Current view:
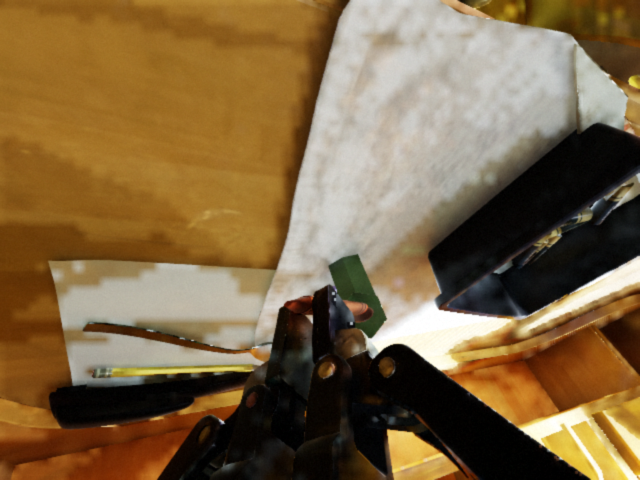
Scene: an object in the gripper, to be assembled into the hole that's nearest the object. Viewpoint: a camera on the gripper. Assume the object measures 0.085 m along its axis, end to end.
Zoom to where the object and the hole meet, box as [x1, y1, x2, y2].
[320, 250, 420, 350]
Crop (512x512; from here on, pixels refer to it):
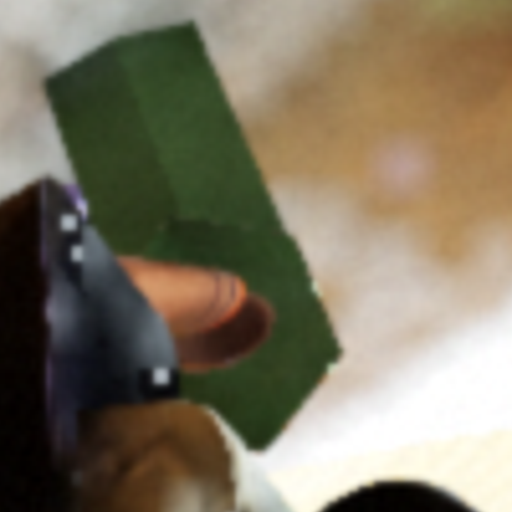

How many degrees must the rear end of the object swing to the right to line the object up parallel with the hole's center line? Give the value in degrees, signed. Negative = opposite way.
+16

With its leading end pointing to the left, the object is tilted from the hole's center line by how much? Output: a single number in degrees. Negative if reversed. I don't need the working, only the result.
-16

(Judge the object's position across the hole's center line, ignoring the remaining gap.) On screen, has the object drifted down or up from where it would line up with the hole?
Up

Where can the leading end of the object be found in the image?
(201, 303)

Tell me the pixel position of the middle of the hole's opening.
(217, 332)

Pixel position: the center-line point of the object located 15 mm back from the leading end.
(159, 300)

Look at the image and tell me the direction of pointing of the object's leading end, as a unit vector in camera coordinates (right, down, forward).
[0.43, 0.22, 0.87]

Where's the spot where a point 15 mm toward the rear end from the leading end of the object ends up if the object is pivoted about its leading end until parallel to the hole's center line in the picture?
(195, 302)

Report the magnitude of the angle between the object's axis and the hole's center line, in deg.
16°
